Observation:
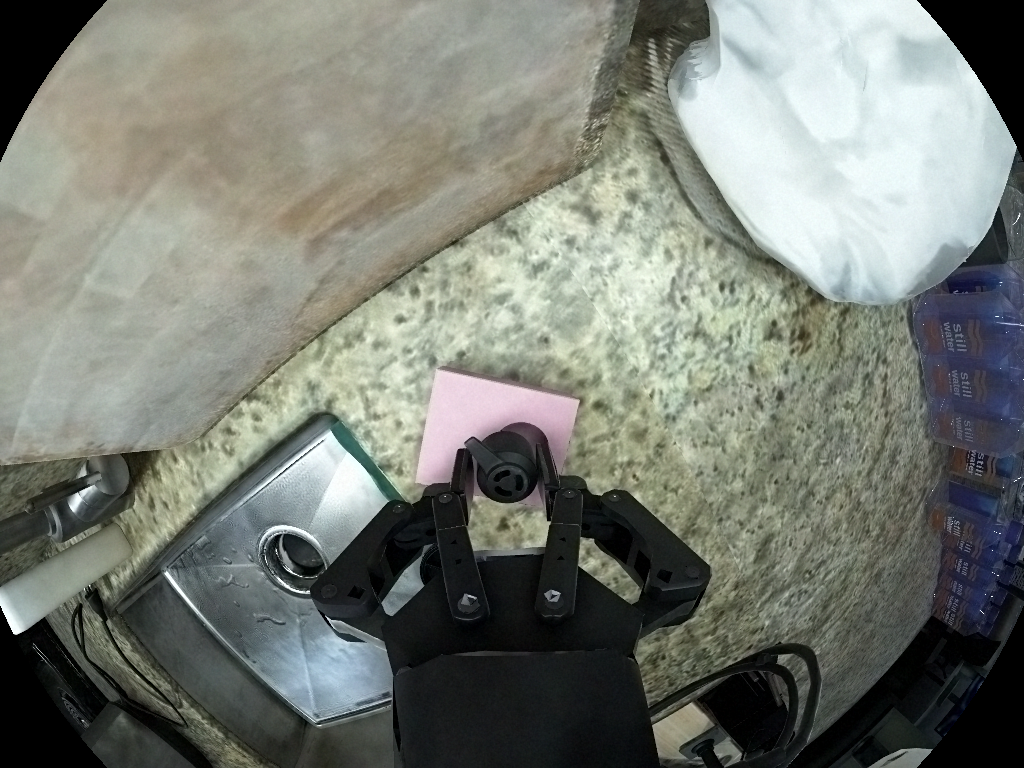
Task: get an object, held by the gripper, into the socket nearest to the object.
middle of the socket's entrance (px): (521, 449)
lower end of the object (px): (505, 456)
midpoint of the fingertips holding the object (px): (504, 462)
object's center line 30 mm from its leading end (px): (508, 482)
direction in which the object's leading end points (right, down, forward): [-0.08, -0.25, 0.97]
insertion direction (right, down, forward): [-0.08, -0.10, 0.99]
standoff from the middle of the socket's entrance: 5.7 mm
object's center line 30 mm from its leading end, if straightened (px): (508, 473)
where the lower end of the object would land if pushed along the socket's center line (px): (504, 453)
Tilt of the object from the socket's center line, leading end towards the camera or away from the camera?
towards
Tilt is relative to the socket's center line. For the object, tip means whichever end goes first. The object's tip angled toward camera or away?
toward
